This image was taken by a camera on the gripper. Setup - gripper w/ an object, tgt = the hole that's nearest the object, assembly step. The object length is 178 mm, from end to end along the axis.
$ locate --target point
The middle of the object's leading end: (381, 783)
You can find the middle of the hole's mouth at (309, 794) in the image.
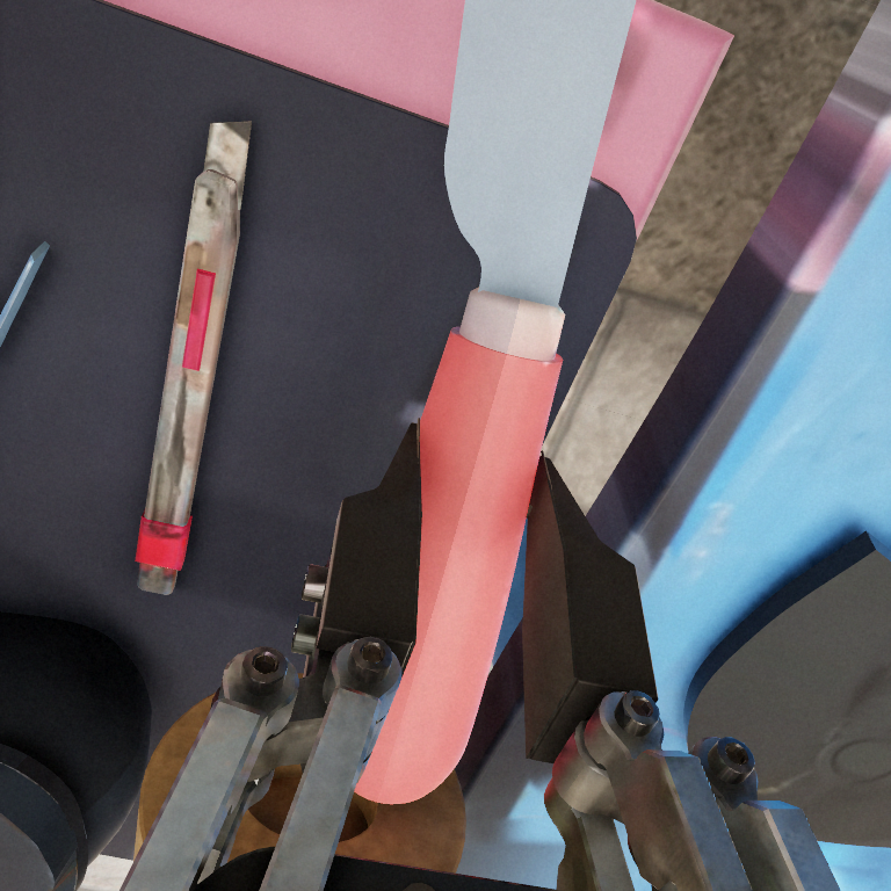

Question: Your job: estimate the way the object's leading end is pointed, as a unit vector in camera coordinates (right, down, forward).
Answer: [-0.23, 0.90, 0.38]
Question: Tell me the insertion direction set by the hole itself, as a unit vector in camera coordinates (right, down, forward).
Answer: [-0.24, 0.83, 0.51]
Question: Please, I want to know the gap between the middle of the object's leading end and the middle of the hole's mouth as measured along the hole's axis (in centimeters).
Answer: 1.06
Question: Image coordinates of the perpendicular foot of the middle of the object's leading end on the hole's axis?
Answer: (317, 764)
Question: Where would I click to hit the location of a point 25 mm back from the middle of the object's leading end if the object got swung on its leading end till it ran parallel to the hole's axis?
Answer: (405, 707)
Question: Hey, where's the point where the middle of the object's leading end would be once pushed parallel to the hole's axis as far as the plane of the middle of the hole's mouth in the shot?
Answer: (371, 812)
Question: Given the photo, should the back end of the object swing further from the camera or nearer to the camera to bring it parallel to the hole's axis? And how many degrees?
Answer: 8.2° nearer
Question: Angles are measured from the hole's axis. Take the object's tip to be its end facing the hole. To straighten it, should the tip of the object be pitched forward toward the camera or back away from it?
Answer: The tip should be pitched back away from the camera.
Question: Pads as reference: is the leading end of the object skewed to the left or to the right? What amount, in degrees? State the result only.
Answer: 2.4° right
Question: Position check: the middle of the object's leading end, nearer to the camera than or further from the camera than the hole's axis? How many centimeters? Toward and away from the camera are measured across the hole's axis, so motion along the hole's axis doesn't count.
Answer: 0.02 cm nearer
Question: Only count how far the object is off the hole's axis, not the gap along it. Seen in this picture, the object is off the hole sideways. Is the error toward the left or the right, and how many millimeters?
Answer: Toward the right, 14.8 mm
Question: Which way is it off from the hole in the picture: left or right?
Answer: Right
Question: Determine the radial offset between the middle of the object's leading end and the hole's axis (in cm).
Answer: 1.48
